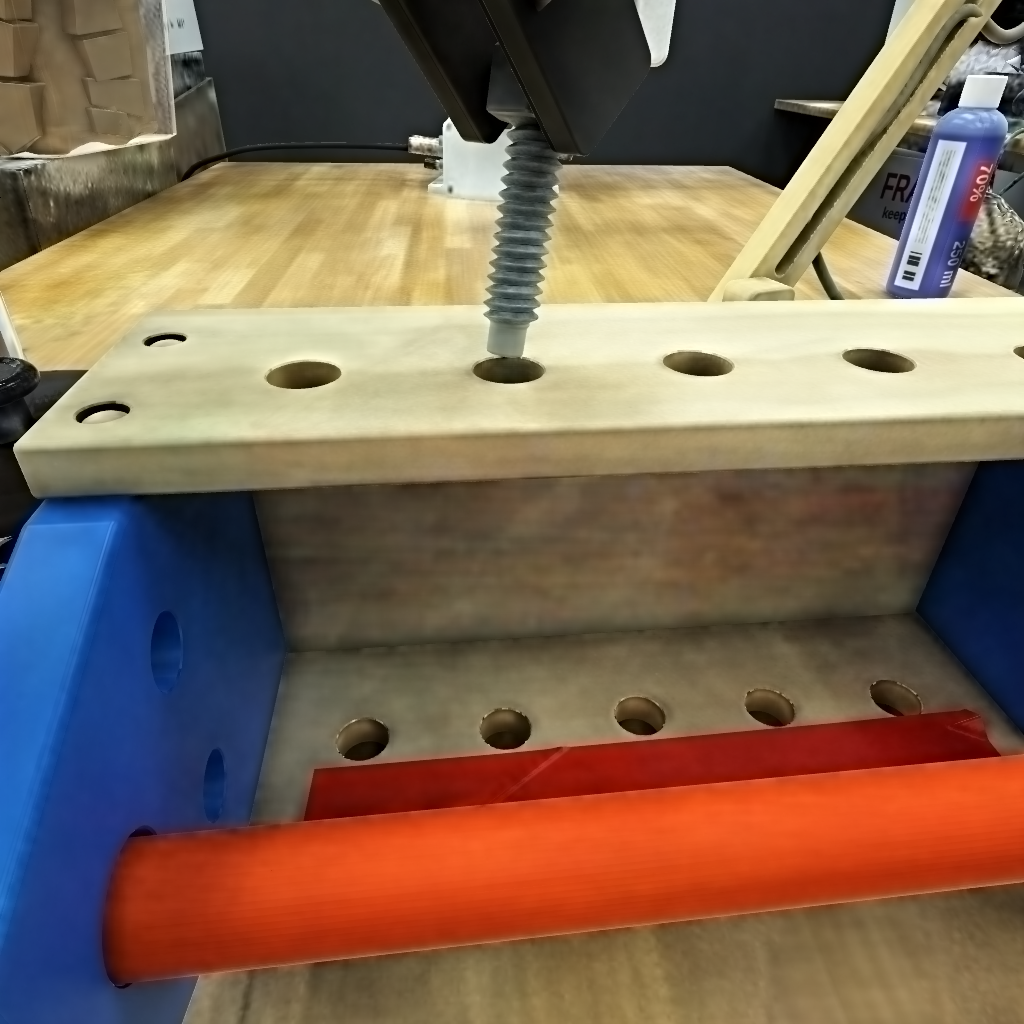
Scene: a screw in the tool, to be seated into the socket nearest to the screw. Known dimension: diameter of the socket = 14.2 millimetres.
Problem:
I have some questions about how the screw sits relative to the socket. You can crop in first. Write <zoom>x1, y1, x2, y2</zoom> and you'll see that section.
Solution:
<zoom>290, 100, 630, 440</zoom>
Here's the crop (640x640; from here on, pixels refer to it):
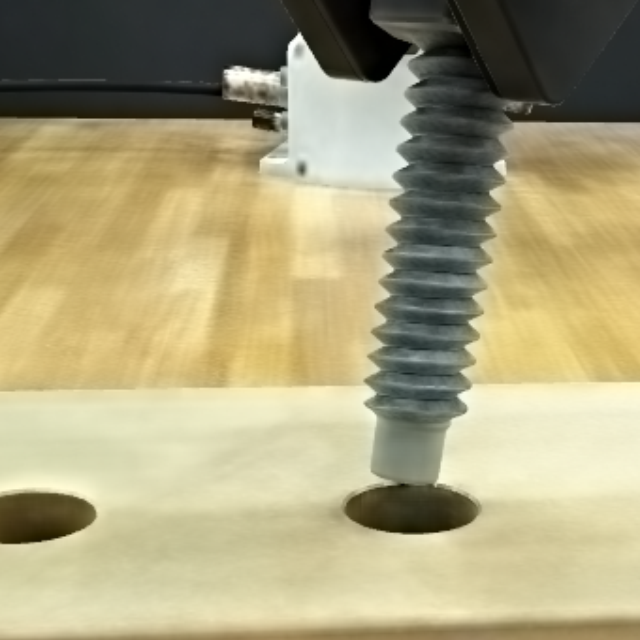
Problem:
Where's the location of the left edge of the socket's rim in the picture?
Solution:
(344, 505)
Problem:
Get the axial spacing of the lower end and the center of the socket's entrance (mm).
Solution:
3.7
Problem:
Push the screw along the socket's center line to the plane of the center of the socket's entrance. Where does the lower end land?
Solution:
(403, 512)
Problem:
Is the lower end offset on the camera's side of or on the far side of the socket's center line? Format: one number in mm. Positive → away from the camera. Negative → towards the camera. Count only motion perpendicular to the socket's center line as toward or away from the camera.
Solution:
-1.5
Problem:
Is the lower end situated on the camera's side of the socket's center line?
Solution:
Yes
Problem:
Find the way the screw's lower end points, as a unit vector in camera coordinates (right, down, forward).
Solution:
[-0.16, 0.92, 0.37]
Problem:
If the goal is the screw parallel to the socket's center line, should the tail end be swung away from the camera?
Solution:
No
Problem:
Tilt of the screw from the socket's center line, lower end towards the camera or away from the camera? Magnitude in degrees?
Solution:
11 degrees towards
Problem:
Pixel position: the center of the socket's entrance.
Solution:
(411, 506)
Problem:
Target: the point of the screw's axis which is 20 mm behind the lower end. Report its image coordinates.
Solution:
(433, 278)
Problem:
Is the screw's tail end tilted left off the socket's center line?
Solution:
No
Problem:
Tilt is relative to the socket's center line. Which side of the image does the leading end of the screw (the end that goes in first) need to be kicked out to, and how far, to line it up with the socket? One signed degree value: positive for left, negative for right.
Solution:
-8°
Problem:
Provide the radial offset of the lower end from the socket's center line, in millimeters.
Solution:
1.8
